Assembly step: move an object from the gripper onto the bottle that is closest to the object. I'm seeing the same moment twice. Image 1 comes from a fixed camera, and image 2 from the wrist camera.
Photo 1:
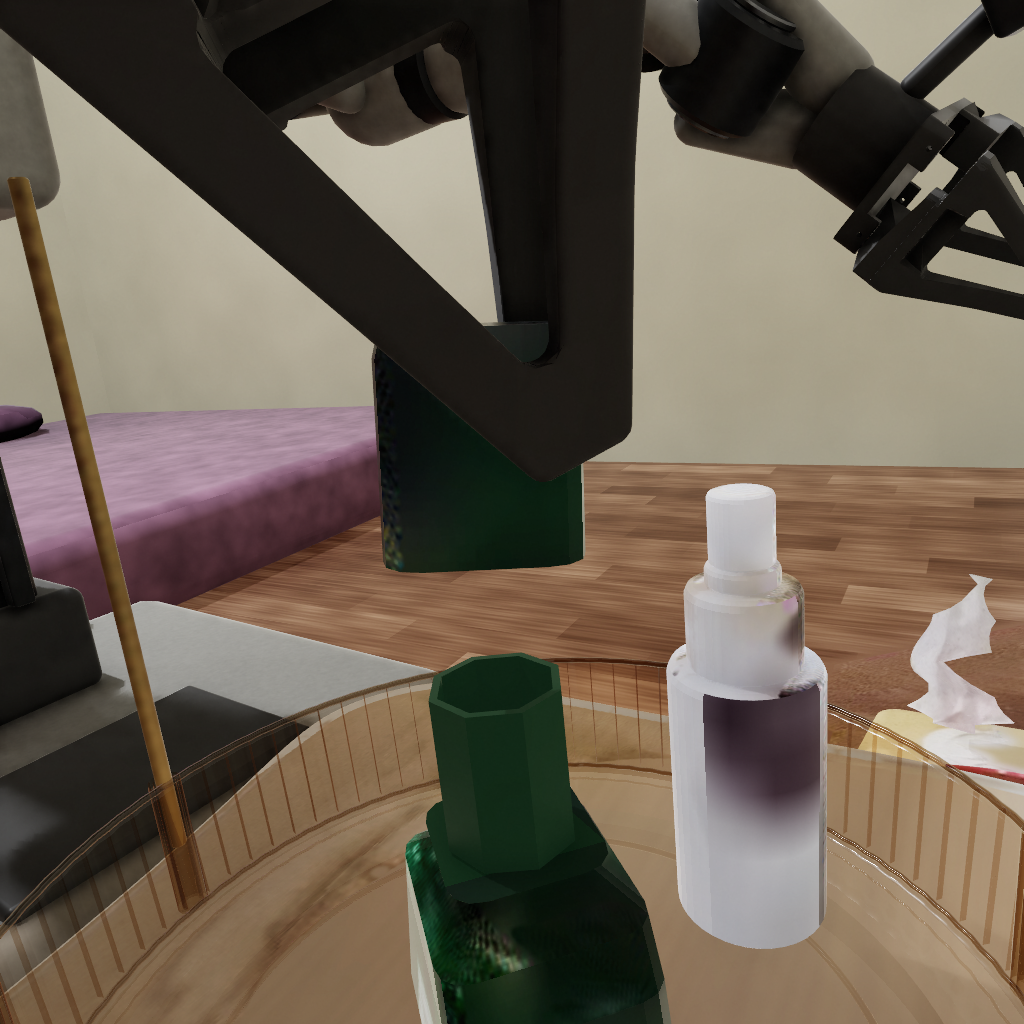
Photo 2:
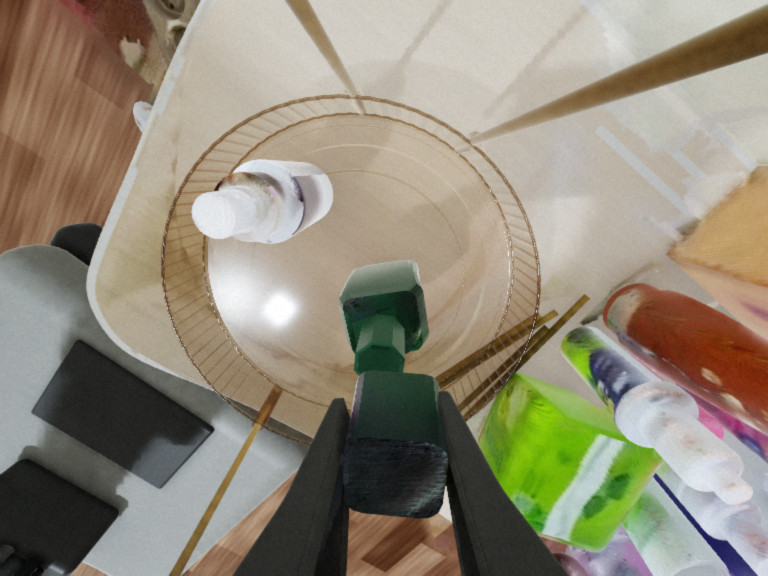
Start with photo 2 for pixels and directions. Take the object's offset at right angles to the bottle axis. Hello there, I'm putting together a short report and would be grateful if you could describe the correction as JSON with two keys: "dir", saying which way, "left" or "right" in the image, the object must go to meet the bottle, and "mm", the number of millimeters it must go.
{"dir": "left", "mm": 8}
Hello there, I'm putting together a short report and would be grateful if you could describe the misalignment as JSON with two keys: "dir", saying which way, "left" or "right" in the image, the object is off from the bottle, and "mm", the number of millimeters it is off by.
{"dir": "right", "mm": 8}
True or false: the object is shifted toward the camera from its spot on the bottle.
True
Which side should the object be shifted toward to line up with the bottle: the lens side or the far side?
the far side
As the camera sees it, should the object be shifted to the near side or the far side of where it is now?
the far side
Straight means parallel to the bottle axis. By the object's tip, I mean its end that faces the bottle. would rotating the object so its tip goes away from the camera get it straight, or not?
no
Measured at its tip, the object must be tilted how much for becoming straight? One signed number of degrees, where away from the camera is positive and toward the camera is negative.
-4°
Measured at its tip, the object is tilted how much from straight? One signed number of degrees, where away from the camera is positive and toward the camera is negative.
+4°
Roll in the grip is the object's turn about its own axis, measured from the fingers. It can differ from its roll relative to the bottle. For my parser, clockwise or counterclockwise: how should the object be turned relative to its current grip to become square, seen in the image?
counterclockwise
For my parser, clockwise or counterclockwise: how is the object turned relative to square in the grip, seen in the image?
clockwise
